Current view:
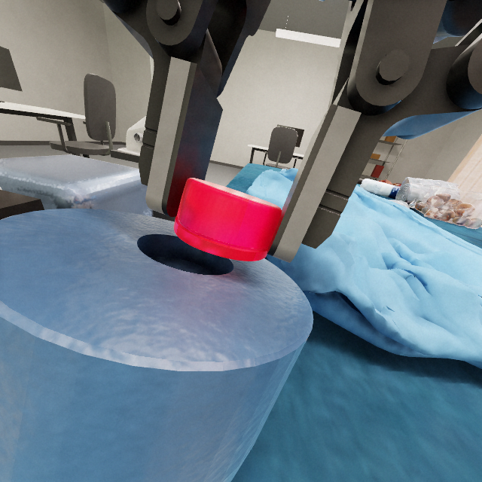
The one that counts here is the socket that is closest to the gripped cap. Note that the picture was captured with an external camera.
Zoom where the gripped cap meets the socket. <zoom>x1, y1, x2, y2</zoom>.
<zoom>90, 120, 350, 380</zoom>
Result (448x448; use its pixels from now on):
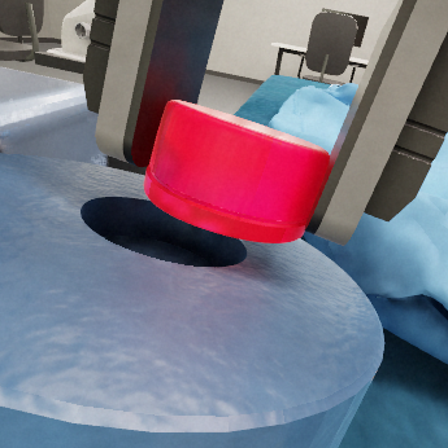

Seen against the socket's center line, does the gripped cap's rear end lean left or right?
left

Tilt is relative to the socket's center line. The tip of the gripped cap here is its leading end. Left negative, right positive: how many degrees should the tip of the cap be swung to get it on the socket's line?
-2°

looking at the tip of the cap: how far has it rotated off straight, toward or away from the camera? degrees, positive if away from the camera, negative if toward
+5°

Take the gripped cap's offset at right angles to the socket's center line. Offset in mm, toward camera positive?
2.3 mm
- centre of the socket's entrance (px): (170, 227)
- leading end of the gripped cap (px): (226, 205)
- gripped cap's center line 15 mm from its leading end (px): (250, 130)
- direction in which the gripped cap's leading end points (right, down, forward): [-0.32, 0.90, 0.28]
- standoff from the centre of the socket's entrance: 8.5 mm
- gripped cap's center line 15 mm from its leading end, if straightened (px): (252, 131)
